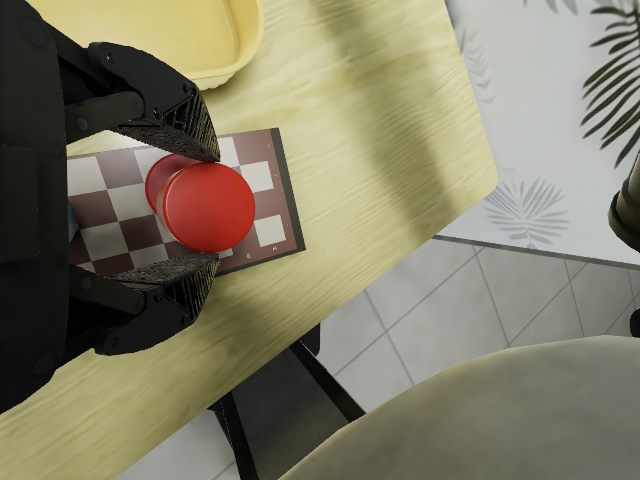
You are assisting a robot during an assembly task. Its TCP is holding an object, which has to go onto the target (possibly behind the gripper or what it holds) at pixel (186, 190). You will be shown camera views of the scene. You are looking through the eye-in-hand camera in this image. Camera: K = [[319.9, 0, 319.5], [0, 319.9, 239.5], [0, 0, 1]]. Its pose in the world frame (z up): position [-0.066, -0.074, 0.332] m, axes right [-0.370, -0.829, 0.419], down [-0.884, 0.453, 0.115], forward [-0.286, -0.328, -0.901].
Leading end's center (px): (199, 207)
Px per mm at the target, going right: 1.5
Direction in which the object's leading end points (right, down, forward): [-0.54, -0.10, 0.84]
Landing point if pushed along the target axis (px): (197, 206)
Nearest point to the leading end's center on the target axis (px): (188, 189)

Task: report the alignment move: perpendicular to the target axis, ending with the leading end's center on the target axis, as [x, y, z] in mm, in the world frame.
[13.8, 1.3, 0.0]

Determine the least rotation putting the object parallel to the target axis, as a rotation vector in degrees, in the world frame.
[-7, 3, 0]

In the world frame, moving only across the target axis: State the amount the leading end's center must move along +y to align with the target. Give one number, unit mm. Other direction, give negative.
+1.3

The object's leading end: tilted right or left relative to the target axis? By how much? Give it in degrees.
Left, 7.7°

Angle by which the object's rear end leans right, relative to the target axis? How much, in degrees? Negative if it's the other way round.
+7.7

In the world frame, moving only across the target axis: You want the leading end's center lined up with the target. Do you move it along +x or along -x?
+x

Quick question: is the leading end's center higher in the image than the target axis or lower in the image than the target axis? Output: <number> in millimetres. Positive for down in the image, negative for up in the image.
+12.1

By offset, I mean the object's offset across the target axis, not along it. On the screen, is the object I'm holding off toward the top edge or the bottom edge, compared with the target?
bottom
